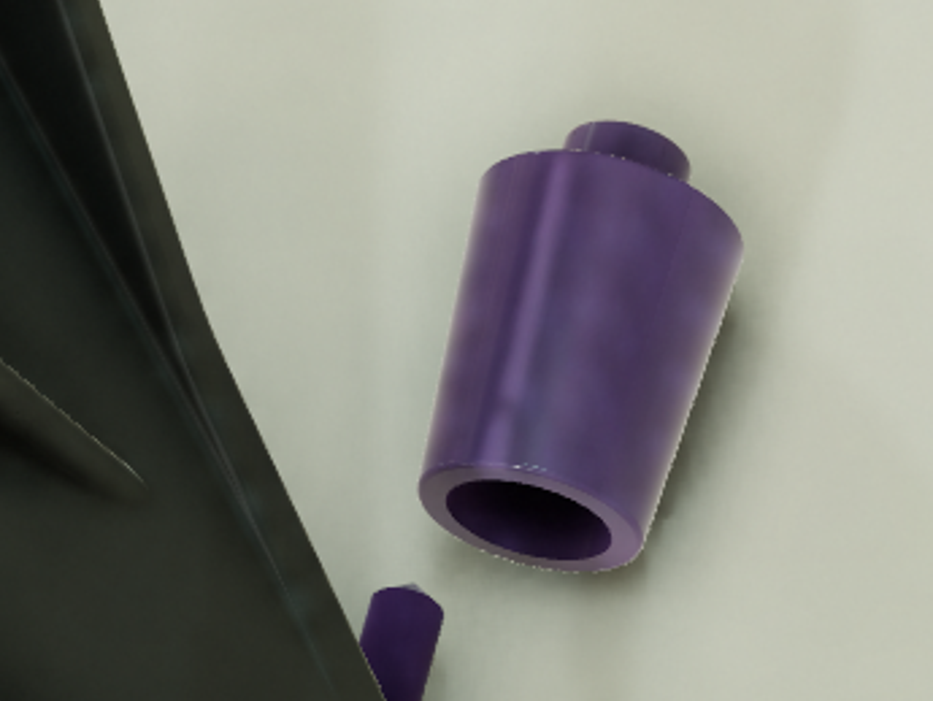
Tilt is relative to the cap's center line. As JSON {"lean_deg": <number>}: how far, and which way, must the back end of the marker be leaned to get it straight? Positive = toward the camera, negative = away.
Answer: {"lean_deg": -7.6}
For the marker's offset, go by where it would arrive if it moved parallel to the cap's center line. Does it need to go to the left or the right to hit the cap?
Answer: right
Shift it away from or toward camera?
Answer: Toward
